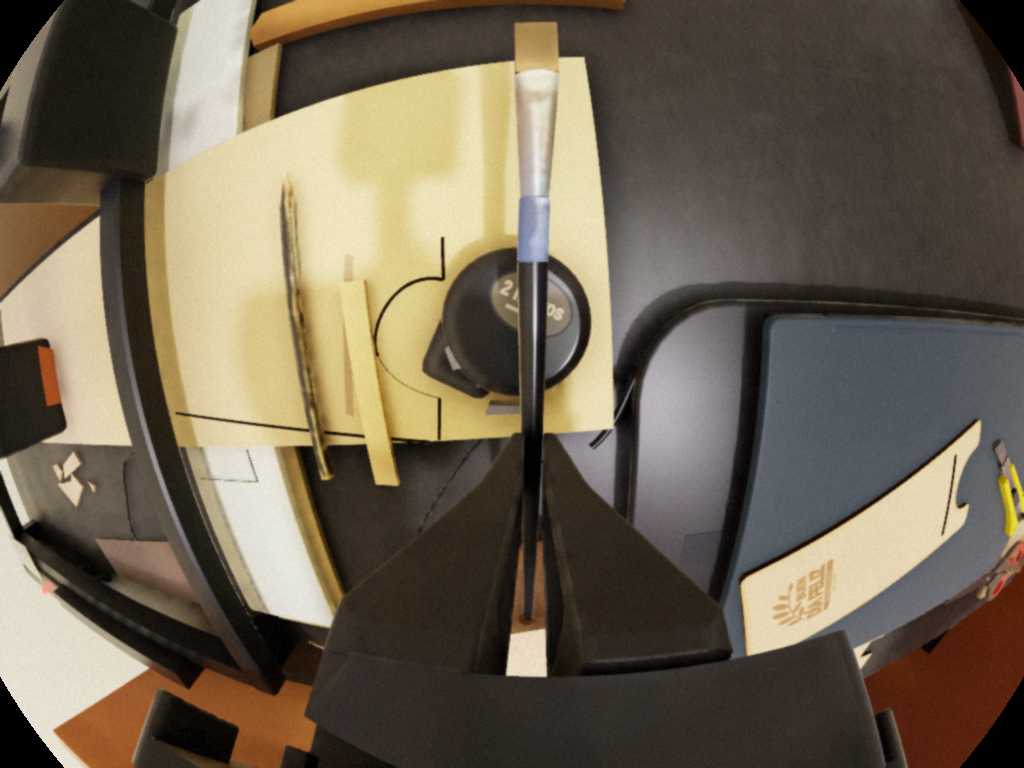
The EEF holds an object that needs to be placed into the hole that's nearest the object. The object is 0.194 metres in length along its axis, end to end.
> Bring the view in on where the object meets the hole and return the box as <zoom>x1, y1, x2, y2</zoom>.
<zoom>480, 550, 580, 650</zoom>
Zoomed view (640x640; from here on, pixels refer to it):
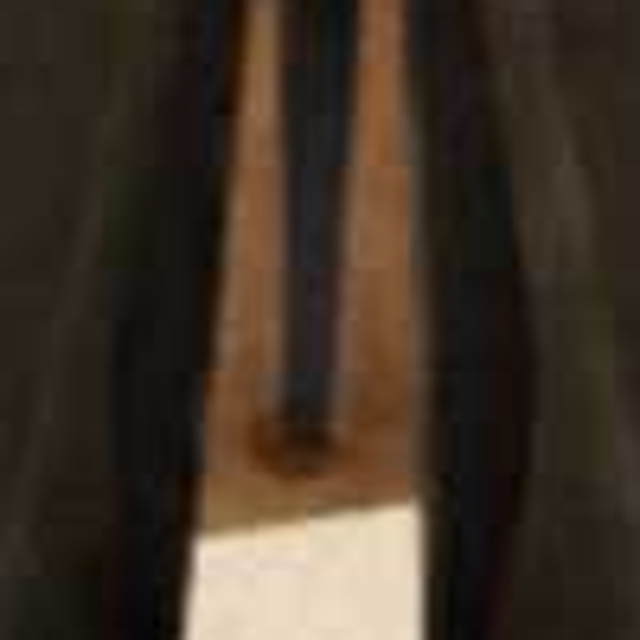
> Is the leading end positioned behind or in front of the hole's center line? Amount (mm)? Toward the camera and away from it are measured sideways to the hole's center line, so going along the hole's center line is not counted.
0.0 mm
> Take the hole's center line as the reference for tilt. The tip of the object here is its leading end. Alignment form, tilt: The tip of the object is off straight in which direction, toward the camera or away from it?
The tip is off straight by 4° away from the camera.
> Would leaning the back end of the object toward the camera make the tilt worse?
Yes
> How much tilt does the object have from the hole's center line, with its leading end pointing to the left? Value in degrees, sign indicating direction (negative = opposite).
0
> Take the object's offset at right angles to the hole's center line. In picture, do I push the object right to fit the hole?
No
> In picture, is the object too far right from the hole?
Yes
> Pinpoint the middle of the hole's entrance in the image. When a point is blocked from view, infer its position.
[296, 442]
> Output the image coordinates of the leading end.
[307, 430]
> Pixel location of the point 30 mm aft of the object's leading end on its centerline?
[321, 88]
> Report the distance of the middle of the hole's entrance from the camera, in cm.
16.6 cm
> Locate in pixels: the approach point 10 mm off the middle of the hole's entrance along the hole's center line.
[301, 331]
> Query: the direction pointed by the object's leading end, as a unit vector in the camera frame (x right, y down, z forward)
[0.00, 0.95, 0.32]
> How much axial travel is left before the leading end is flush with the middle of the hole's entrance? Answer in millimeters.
1.2 mm
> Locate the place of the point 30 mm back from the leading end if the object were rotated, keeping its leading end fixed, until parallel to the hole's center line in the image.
[323, 63]
